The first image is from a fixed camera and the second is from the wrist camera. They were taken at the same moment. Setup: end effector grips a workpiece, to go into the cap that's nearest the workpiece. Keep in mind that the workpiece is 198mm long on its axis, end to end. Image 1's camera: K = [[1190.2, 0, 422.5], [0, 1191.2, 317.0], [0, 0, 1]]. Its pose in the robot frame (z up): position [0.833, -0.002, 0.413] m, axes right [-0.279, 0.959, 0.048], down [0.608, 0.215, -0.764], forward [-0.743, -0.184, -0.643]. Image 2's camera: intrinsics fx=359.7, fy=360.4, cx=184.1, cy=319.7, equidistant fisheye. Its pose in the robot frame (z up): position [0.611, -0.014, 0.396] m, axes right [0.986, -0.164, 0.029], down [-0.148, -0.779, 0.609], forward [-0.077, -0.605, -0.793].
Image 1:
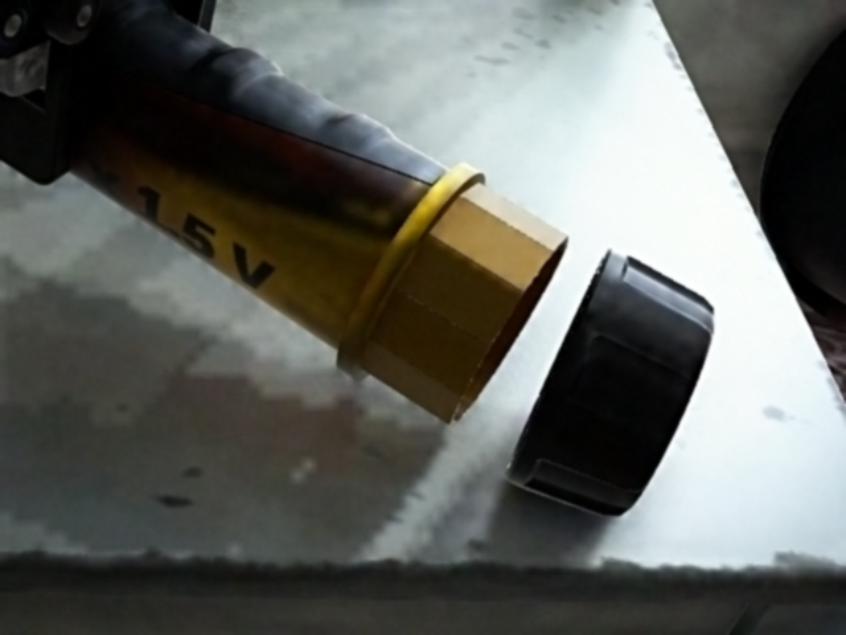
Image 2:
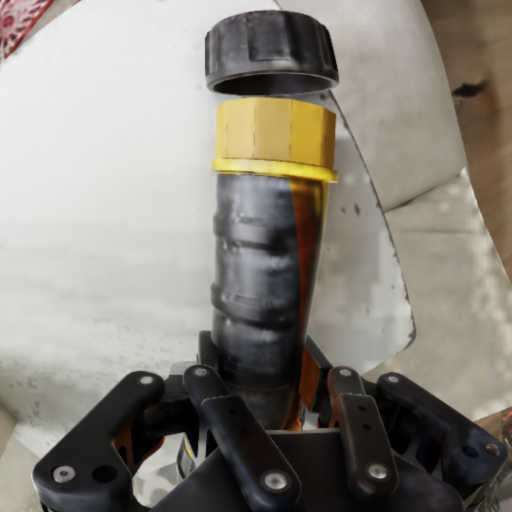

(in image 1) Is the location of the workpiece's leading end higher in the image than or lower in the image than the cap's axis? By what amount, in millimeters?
1.5 mm higher

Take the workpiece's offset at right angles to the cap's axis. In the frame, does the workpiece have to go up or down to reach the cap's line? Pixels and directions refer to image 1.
It has to go down in the frame.

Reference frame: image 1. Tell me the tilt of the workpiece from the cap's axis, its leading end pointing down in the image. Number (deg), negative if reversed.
7

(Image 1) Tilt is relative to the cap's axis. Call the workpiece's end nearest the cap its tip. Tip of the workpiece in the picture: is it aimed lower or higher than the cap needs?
lower

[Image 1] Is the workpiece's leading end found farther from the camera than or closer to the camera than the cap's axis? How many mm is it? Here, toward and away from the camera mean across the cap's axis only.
1.5 mm closer

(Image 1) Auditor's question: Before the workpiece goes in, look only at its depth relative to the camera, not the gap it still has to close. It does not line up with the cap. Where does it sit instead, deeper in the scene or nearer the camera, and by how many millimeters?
Nearer the camera, 1.5 mm

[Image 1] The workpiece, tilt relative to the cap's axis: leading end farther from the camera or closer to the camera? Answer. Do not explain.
Closer

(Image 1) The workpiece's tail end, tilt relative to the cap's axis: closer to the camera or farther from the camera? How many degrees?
3 degrees farther

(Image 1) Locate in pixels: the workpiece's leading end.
(510, 333)

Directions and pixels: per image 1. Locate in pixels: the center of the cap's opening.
(555, 362)

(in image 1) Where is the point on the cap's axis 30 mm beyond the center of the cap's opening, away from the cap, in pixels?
(423, 302)

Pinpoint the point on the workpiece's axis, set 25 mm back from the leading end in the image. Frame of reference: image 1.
(408, 270)

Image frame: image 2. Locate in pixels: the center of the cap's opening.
(272, 85)

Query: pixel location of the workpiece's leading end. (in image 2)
(276, 111)

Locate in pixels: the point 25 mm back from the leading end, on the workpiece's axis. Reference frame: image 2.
(274, 172)

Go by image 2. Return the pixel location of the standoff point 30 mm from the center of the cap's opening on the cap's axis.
(278, 158)

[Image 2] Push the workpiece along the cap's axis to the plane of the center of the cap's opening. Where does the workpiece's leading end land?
(274, 84)

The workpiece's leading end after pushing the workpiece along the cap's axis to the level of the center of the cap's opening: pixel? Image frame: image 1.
(559, 355)

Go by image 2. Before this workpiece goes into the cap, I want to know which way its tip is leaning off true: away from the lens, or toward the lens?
Away from the lens

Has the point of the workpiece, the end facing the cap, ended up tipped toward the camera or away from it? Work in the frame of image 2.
Away from it
